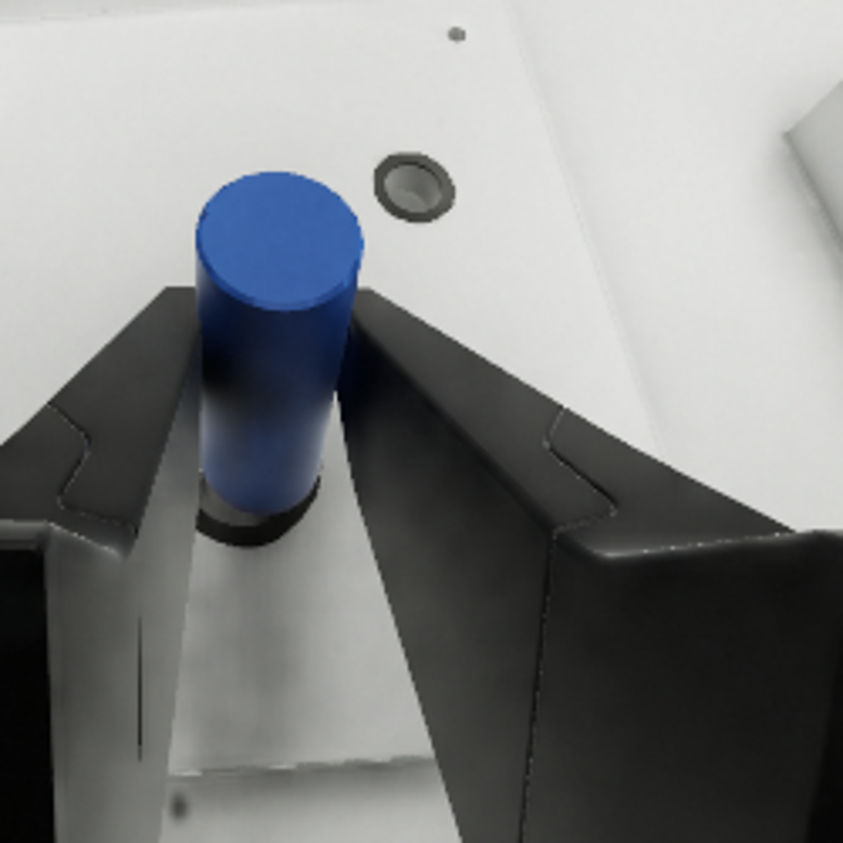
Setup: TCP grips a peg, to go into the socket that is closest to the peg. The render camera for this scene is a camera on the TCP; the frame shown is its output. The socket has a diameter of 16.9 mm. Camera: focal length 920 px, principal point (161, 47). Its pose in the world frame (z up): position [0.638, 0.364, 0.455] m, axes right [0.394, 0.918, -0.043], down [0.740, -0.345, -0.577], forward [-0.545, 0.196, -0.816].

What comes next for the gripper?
Swing the peg's tail end 12° toward the bottom of the picture, pivoting on its leading end. Shift the peg 2.4 mm to the left. Then push it straight in.

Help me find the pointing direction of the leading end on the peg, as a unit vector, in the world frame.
[0.18, -0.08, -0.98]

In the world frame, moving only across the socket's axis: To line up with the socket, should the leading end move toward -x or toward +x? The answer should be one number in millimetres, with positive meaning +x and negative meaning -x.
-1.1

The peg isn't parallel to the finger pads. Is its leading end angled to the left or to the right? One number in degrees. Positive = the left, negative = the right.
-1

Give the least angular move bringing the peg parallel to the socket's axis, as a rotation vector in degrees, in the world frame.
[5, 10, 0]

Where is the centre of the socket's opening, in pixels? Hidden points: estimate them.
(241, 455)

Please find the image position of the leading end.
(259, 452)

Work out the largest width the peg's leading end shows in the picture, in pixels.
126

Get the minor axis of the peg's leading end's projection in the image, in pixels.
118

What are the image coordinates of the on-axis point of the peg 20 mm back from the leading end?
(265, 380)

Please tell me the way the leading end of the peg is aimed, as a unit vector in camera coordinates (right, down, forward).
[0.04, 0.73, 0.68]

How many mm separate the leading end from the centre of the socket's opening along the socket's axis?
Hard to tell when looking along the axis: roughly 0 to 10 mm. A side view would help.

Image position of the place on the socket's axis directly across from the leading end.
(241, 451)

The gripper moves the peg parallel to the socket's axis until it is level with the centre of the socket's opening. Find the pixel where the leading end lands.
(258, 456)

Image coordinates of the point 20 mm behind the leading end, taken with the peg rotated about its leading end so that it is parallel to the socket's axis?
(266, 415)

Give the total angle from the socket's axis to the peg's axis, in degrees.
12
